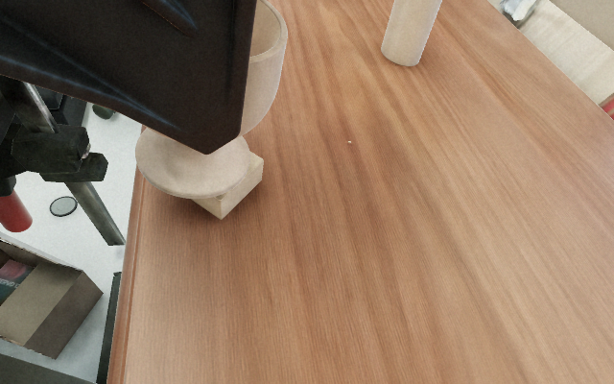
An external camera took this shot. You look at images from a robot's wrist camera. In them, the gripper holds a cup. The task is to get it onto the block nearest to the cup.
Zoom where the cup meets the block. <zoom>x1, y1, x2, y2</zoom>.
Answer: <zoom>90, 50, 310, 270</zoom>
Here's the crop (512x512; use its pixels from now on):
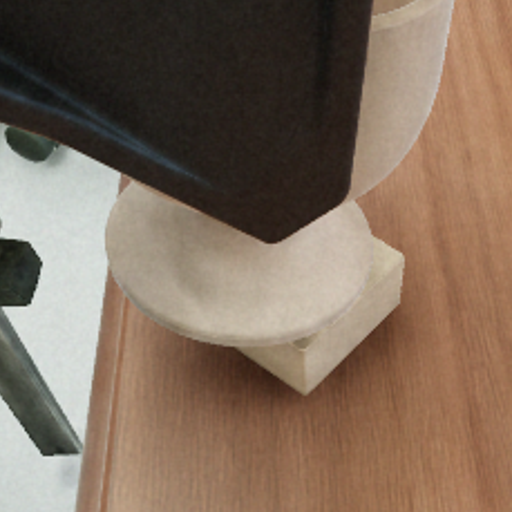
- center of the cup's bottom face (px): (246, 249)
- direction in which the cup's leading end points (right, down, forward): [-0.28, 0.58, 0.76]
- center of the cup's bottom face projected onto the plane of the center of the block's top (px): (249, 274)
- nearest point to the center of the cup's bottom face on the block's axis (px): (293, 233)
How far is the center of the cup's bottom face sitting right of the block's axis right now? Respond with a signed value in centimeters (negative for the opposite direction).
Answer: -0.79
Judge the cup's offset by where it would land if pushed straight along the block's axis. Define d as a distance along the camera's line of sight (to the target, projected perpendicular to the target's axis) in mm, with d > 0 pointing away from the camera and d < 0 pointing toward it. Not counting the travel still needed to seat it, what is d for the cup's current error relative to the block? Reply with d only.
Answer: -3.3
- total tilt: 5°
